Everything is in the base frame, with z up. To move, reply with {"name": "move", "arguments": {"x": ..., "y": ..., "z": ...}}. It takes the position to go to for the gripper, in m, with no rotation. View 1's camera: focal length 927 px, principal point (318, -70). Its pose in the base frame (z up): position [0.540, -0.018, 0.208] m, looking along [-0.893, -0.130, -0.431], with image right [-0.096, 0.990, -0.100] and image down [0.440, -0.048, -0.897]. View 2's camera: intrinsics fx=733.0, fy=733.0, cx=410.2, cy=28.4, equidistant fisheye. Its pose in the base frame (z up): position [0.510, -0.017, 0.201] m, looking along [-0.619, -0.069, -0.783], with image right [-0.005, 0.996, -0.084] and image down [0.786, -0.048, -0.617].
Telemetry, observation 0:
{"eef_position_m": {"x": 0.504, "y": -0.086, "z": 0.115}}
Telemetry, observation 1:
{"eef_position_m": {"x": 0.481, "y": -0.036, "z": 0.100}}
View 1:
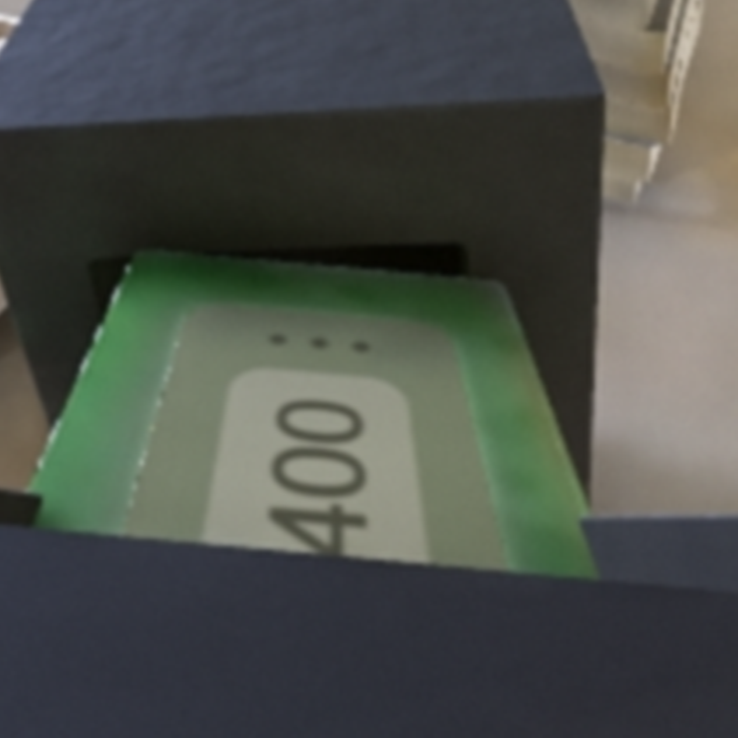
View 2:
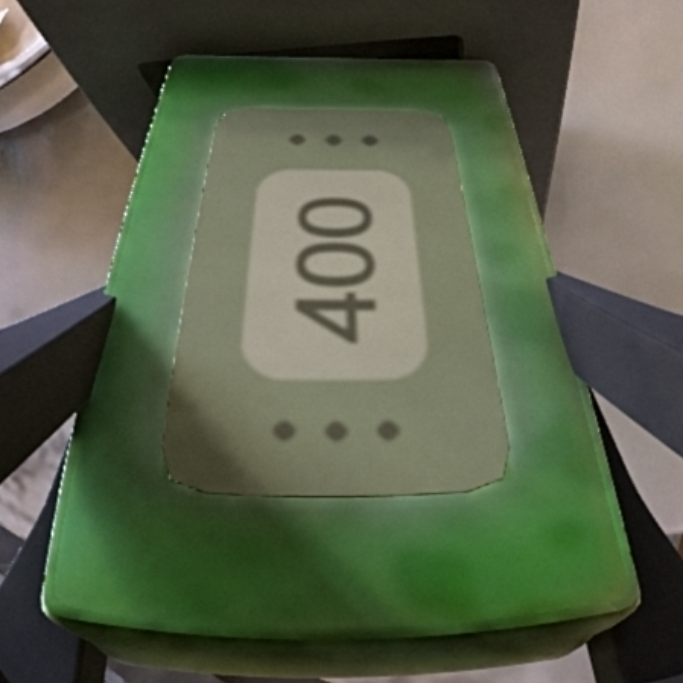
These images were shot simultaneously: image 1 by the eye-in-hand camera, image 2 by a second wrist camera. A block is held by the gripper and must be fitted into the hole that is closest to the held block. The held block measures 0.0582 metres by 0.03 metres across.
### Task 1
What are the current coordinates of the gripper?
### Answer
{"x": 0.481, "y": -0.036, "z": 0.100}

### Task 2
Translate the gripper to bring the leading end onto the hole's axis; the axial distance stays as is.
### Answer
{"name": "move", "arguments": {"x": 0.481, "y": -0.041, "z": 0.101}}

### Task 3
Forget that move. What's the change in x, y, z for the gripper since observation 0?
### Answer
{"x": -0.023, "y": 0.050, "z": -0.015}
